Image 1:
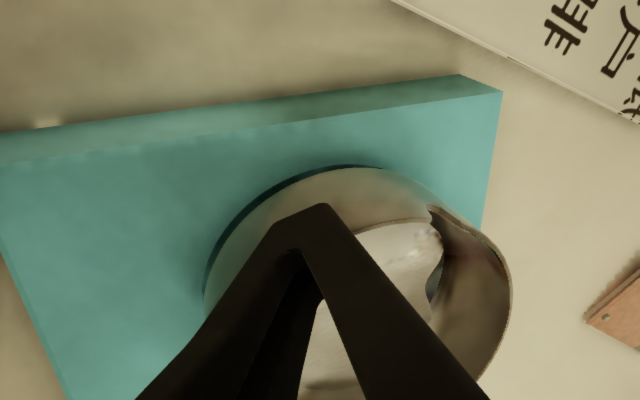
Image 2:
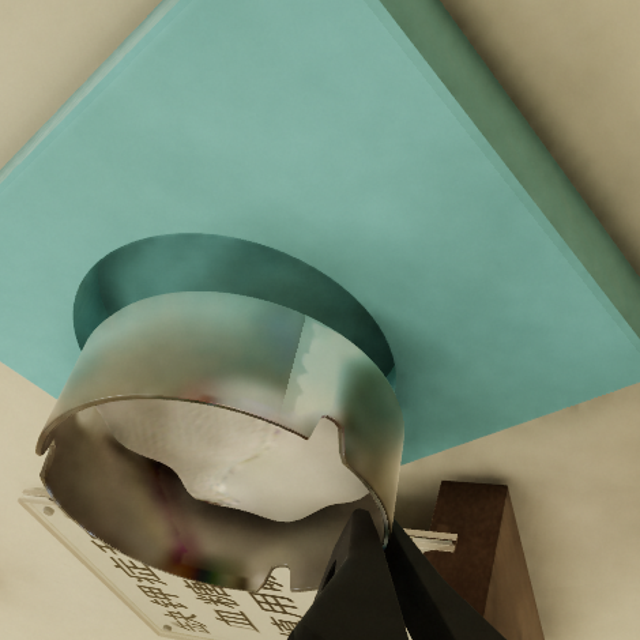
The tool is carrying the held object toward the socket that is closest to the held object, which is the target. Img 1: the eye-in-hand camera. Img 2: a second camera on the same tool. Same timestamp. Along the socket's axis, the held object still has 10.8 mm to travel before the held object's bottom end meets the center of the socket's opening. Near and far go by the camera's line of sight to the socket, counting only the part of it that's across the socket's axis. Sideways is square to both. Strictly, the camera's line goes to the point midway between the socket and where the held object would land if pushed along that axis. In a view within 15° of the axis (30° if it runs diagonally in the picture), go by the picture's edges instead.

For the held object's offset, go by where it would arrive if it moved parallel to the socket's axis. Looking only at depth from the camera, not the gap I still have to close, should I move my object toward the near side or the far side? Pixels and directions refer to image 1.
Toward the far side.
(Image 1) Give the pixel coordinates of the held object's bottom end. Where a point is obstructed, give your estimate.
(337, 285)
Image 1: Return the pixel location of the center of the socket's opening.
(329, 279)
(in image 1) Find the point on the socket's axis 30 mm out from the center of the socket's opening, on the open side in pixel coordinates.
(365, 342)
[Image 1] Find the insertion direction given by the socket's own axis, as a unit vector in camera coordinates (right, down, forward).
[-0.33, -0.45, 0.83]
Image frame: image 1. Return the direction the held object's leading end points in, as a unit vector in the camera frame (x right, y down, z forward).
[-0.33, -0.45, 0.83]
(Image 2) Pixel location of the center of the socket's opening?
(233, 364)
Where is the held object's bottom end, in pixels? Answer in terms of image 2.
(243, 408)
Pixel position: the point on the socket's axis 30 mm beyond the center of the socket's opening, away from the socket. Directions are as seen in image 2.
(201, 459)
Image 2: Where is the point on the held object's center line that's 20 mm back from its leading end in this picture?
(223, 473)
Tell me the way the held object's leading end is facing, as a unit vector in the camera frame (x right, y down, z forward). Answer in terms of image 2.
[0.17, -0.77, 0.62]
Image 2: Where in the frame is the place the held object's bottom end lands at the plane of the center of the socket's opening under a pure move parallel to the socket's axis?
(253, 376)
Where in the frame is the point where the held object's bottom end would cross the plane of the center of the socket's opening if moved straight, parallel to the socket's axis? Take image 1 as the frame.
(325, 266)
